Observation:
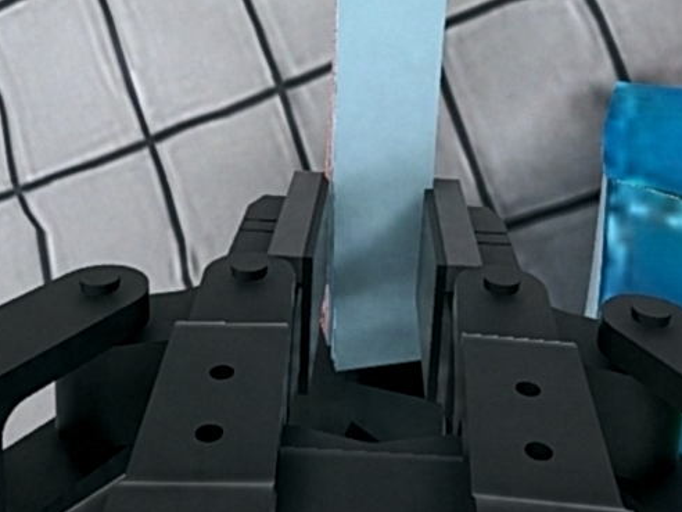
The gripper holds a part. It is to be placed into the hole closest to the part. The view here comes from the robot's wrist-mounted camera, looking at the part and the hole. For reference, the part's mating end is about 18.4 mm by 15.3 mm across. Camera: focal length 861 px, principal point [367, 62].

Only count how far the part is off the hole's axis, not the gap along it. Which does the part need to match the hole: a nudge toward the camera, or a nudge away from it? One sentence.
It needs a nudge toward the camera.
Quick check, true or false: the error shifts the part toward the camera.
False
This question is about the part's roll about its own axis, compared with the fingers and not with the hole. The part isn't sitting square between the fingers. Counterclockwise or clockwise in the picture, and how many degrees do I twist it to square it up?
Clockwise, 15°
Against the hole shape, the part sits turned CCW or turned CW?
CCW
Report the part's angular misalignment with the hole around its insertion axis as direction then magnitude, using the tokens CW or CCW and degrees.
CCW 30
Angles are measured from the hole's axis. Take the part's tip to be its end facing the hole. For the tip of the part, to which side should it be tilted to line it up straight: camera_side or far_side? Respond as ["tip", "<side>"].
["tip", "camera_side"]
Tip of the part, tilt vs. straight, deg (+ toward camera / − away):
-12°
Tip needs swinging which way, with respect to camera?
Toward the camera.
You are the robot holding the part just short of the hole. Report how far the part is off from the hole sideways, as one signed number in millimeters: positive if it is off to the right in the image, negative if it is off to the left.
-6.5 mm
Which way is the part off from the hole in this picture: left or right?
left
